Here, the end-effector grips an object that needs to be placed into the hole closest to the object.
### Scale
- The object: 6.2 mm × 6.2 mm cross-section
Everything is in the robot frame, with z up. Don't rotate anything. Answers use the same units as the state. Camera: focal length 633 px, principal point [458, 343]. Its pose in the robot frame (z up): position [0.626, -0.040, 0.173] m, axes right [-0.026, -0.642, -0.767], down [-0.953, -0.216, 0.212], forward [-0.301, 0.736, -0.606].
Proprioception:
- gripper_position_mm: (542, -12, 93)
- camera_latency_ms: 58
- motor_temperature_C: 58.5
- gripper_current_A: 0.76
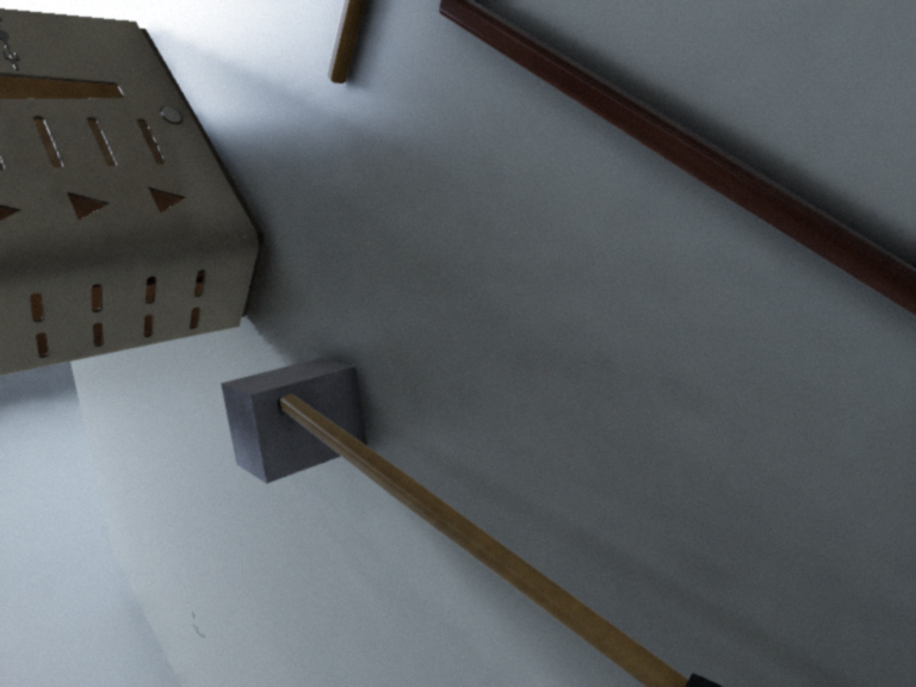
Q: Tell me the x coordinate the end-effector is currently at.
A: 542 mm

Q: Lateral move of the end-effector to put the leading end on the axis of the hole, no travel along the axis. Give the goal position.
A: (537, -13, 89)
